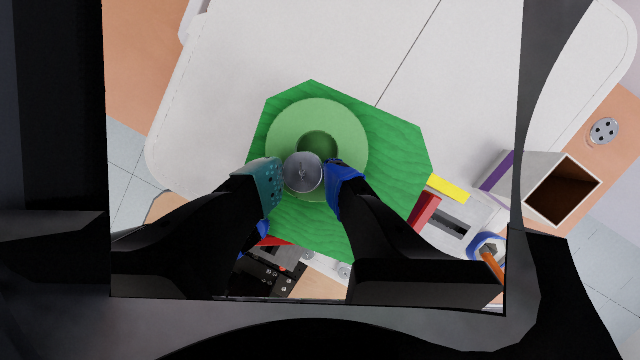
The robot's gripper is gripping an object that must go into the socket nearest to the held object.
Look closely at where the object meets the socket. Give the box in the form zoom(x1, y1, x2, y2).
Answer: zoom(240, 100, 360, 220)
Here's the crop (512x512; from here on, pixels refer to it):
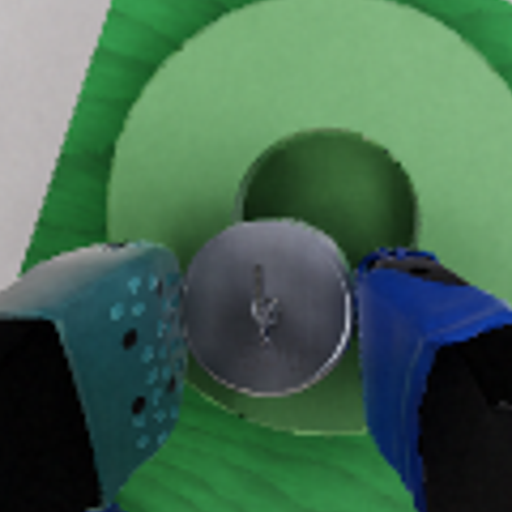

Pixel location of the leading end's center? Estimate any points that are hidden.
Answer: (277, 298)

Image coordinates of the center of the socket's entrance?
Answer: (326, 224)

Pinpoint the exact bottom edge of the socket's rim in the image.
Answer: (326, 317)

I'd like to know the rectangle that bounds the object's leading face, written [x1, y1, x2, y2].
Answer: [197, 217, 356, 375]

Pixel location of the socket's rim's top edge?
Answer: (325, 127)

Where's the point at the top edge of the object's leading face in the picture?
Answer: (276, 217)

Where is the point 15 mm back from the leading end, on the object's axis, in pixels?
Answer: (266, 311)

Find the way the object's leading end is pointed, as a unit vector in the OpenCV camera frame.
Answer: [0.03, -0.17, 0.98]

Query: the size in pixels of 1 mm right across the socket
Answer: 6.5

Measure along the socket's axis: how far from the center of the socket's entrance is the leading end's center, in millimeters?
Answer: Can't tell exactly when looking along the axis: roughly 0 to 9 mm. A side view would help.

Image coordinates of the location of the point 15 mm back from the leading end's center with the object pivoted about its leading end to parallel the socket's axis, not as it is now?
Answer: (267, 314)

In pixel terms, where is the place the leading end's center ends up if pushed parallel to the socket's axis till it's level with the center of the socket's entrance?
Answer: (278, 295)

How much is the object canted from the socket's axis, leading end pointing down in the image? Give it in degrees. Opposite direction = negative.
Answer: 1

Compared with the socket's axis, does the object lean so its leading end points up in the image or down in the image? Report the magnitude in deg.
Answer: down, 1°

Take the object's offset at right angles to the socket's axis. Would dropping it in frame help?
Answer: No

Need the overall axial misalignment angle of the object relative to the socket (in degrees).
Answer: 2°
